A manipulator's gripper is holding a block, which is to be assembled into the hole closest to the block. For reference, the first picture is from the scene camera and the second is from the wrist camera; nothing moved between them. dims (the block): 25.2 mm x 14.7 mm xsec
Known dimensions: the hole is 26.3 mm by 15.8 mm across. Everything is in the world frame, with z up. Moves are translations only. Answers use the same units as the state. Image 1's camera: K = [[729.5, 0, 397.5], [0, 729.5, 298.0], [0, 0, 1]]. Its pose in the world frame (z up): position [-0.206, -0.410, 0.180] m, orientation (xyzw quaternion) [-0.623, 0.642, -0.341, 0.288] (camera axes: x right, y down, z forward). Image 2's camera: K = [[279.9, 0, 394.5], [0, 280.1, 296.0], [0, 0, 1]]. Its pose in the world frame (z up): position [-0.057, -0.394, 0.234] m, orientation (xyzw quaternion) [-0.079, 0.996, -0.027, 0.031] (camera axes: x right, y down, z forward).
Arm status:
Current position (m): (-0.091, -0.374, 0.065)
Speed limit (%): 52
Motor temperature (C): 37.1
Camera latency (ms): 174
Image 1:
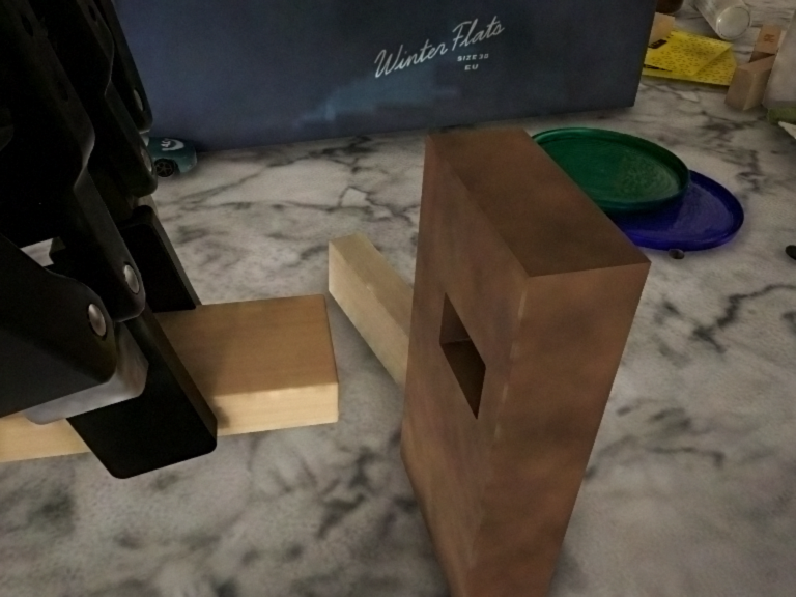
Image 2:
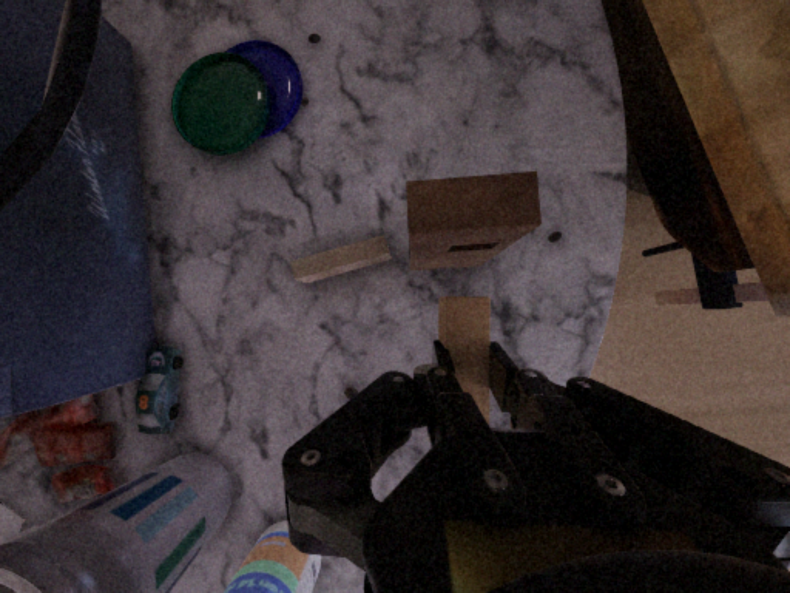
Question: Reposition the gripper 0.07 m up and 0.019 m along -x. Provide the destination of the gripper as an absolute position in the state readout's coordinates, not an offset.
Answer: (-0.110, -0.374, 0.135)
